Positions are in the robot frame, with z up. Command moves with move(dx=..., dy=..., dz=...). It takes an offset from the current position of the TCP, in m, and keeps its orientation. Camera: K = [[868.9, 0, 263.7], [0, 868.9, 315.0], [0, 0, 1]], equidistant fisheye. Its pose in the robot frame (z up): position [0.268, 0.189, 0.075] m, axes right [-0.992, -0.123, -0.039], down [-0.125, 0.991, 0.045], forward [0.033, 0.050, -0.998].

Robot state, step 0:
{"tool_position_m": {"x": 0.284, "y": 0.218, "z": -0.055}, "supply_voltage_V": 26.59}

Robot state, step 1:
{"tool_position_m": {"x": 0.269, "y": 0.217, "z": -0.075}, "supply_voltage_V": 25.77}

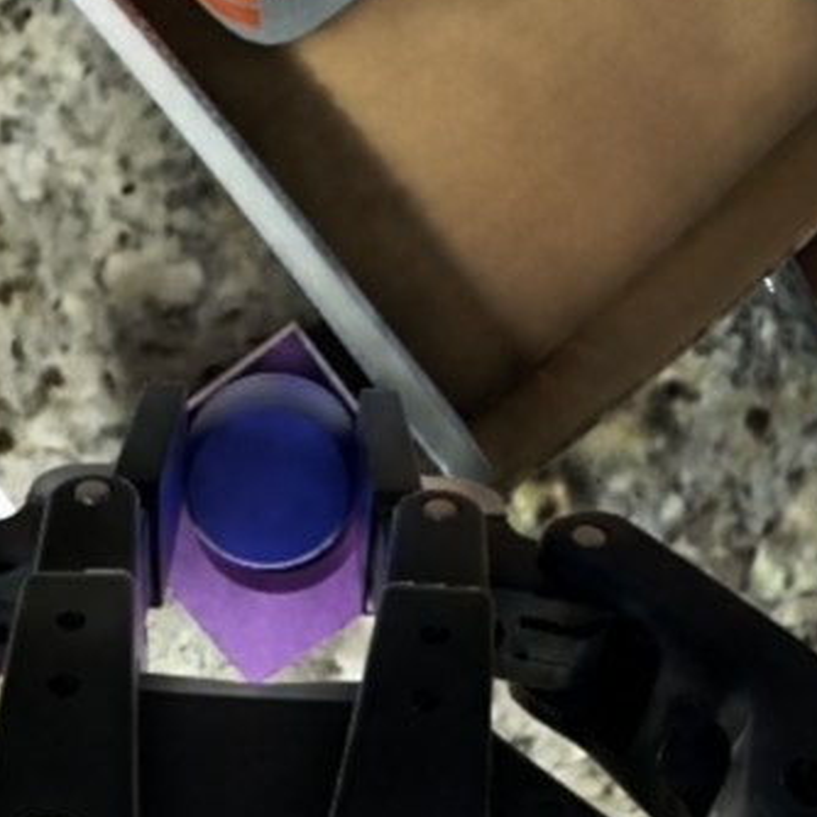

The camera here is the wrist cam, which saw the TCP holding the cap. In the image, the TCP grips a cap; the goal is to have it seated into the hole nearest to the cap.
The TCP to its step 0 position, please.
move(dx=0.015, dy=0.001, dz=0.020)
